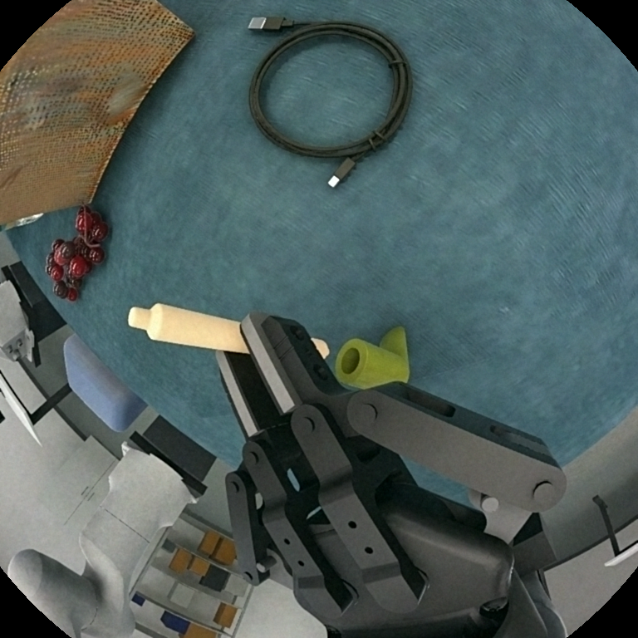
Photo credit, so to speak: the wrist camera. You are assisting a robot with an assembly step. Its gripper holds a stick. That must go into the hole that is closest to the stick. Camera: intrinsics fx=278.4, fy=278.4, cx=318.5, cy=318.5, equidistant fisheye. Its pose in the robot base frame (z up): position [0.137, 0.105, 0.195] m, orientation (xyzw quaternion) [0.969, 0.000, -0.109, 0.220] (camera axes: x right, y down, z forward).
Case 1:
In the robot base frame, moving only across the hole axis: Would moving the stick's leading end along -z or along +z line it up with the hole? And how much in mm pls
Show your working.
Move down in the image ≈ 0.3 mm, along [-0.26, -0.78, 0.56]
Move farther from the camera ≈ -0.1 mm, along [-0.67, -0.27, -0.69]
z: 0.3 × 0.56 + -0.1 × -0.69 = 0.2 mm
Final answer: +z, 0.2 mm
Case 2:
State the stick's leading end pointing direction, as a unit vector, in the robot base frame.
[0.41, -0.53, -0.74]
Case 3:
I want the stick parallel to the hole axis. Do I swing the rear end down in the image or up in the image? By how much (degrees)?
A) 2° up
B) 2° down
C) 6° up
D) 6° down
C
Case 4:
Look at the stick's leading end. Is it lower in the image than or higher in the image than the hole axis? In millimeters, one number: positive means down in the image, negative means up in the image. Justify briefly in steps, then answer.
Leading end at x=326, y=351, hole at x=350, y=360
Gap along the axis ≈ 17.0 mm
Pushed straight in, it lands at x=350, y=360
Its miss has a component of 0.5 px up in the image
Scale that way ≈ 1.78 px/mm
Offset = 0.5 / 1.78 = 0.3 mm
Final answer: -0.3
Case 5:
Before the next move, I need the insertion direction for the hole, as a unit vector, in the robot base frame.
[0.69, -0.56, -0.45]
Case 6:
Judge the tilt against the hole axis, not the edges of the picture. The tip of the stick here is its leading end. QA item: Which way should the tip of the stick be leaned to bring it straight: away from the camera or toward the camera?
The tip should be leaned 23° toward the camera.
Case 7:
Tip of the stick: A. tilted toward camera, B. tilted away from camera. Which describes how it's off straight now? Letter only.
B
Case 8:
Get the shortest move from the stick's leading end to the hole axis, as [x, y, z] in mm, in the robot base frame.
[0.0, -0.2, 0.2]
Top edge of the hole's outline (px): x=354, y=347
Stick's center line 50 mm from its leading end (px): x=254, y=339
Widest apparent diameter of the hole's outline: 28 px
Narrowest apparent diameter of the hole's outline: 17 px
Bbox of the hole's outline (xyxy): [341, 347, 359, 374]
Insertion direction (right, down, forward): [0.80, 0.35, 0.49]
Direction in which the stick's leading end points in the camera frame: [0.58, 0.18, 0.79]
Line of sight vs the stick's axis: 35°
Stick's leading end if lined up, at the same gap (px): x=326, y=352
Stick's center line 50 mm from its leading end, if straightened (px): x=238, y=319
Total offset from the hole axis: 0.3 mm
